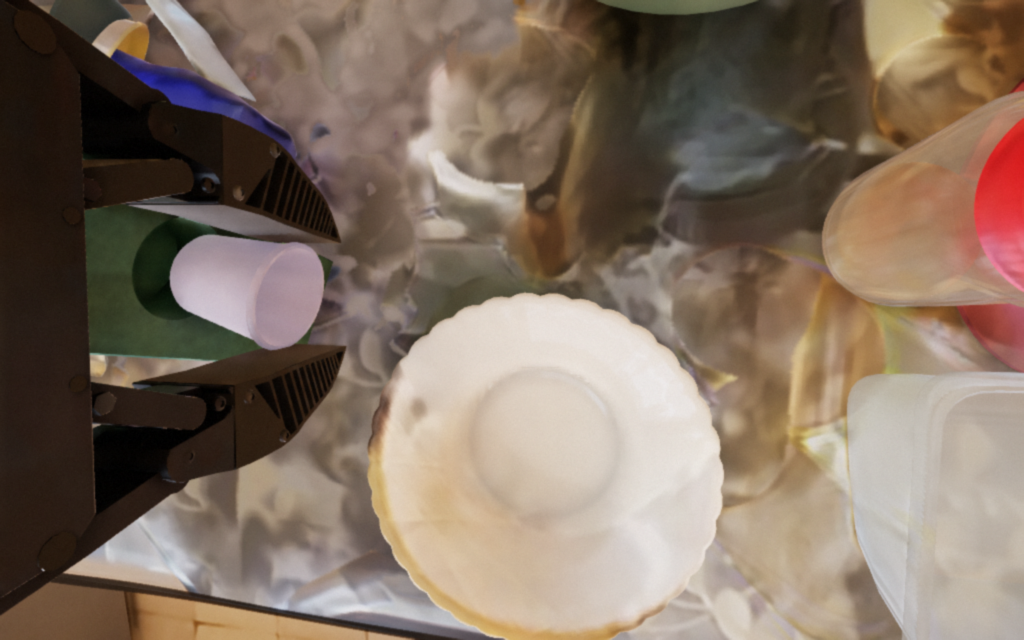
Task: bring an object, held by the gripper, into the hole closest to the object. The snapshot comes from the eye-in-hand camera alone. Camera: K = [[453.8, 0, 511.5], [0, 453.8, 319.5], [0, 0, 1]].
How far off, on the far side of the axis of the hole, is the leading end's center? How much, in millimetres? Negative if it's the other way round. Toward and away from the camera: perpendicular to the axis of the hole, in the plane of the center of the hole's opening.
8.0
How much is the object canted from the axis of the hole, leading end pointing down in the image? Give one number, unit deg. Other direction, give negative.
-1
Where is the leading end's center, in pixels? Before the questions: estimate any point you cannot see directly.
(202, 273)
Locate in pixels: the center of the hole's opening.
(184, 269)
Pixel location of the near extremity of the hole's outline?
(135, 256)
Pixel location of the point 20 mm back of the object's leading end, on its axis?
(249, 286)
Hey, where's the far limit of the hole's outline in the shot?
(223, 279)
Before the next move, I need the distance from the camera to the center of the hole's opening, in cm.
20.3 cm
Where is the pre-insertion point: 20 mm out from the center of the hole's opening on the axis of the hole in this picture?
(232, 282)
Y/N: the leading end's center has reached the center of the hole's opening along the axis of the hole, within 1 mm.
Yes
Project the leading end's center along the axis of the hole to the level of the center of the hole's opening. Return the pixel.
(202, 273)
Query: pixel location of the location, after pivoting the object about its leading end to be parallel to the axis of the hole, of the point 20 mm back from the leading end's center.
(249, 285)
